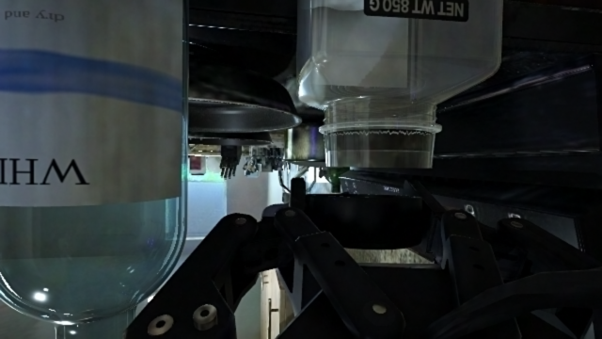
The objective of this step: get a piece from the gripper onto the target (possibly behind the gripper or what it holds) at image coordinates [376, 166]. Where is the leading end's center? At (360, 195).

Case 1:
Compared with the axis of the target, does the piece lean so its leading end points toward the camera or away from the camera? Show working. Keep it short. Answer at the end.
Leading end at (360, 195)
20 mm back along its center line: (360, 237)
If it were straight, that would be at (359, 236)
The difference has a component of 0.7 px toward the camera
At about 0.49 px/mm, that's 0.7 / 0.49 = 1.4 mm
Its back end leans asin(1.4 / 20) = 4° that way, so its leading end points away from the camera
Answer: Away

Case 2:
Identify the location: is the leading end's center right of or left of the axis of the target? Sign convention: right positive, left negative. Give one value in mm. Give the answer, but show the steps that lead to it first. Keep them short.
Leading end at (360, 195), target at (376, 166)
Gap along the axis ≈ 13.8 mm
Pushed straight on, it lands at (361, 166)
Its miss has a component of 15.4 px left
Scale that way ≈ 2.14 px/mm
Offset = 15.4 / 2.14 = 7.2 mm
Answer: -7.2
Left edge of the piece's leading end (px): (305, 194)
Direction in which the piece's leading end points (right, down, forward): [0.02, -1.00, 0.05]
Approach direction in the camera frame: [0.02, -1.00, -0.02]
